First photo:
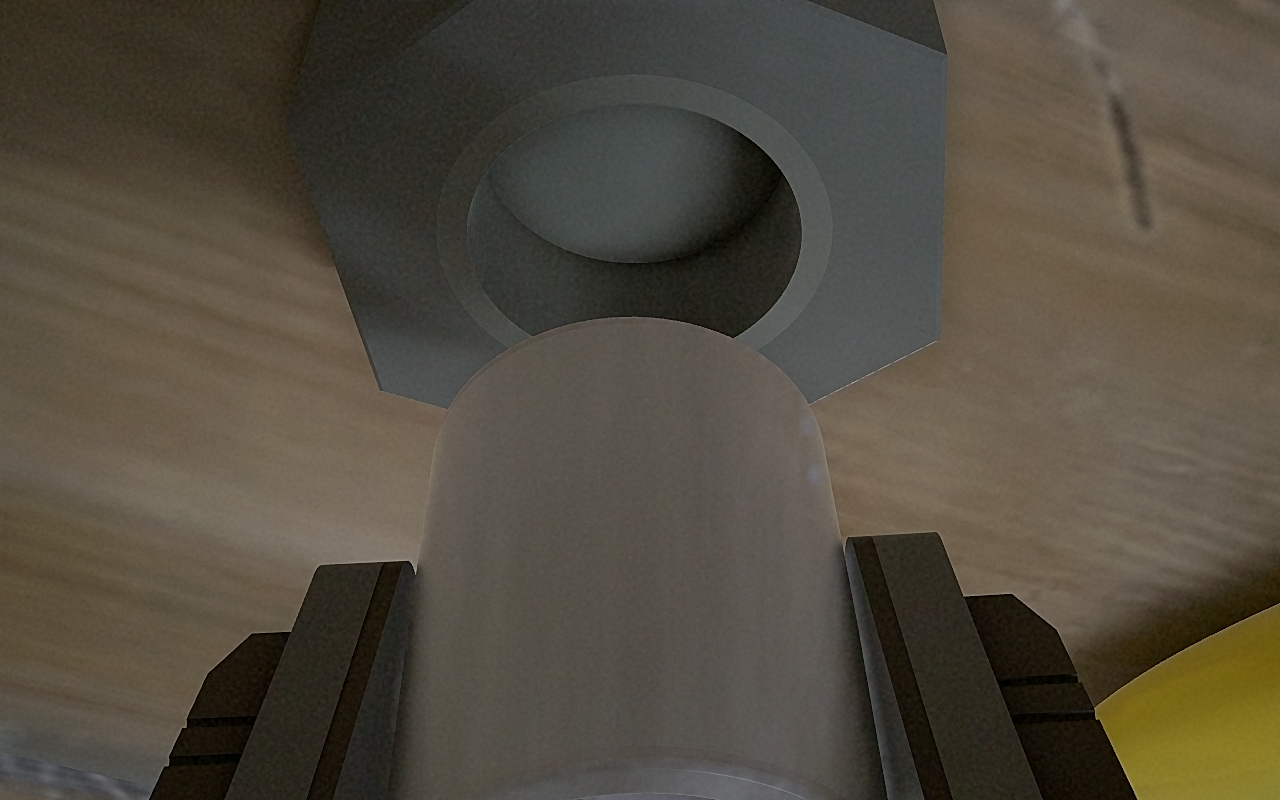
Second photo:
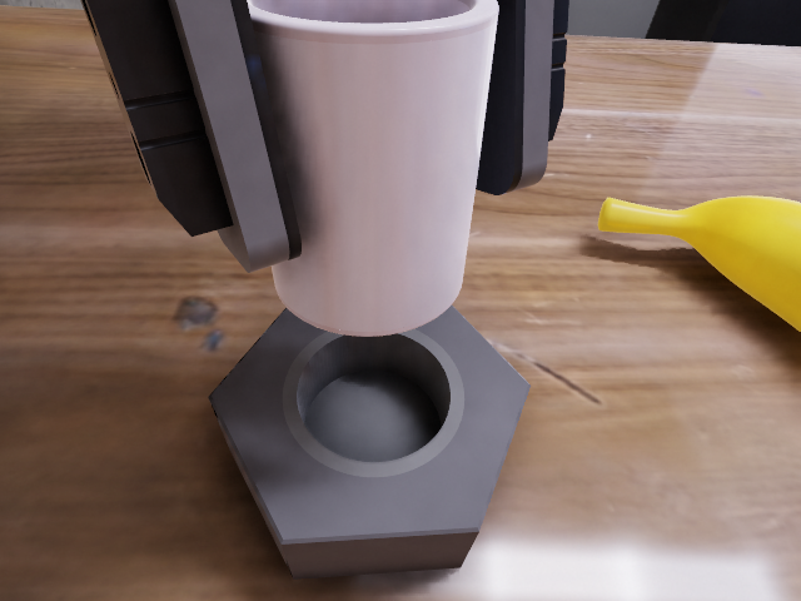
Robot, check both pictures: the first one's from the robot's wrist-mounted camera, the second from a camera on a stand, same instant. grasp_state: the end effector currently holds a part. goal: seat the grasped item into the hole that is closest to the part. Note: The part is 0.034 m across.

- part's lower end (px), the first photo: x=629, y=472
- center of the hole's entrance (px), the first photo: x=634, y=243
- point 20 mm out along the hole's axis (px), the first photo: x=633, y=378
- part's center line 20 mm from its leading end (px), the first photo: x=633, y=647
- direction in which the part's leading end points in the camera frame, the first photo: [-0.02, -0.63, 0.78]
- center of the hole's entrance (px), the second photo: x=374, y=389
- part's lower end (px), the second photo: x=369, y=272
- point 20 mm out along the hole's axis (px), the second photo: x=376, y=334
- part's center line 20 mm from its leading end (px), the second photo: x=367, y=170
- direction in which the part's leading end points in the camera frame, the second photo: [-0.02, 0.76, 0.65]
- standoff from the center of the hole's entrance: 34.8 mm
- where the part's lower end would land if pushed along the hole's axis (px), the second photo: x=367, y=379
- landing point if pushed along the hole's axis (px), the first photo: x=630, y=219

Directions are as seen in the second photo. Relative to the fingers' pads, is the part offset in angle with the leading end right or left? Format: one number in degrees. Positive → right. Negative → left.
-0.3

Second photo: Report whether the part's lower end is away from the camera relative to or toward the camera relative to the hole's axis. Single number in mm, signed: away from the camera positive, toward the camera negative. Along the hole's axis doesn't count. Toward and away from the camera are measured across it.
2.7

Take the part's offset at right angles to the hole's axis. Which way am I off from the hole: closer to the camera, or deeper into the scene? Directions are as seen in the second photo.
Deeper into the scene.

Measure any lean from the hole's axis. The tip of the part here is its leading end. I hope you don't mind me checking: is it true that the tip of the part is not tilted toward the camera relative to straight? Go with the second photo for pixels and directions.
No

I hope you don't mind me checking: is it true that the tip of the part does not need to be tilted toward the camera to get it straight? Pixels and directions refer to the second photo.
Yes

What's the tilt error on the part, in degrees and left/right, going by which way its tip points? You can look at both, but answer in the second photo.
1.9° right
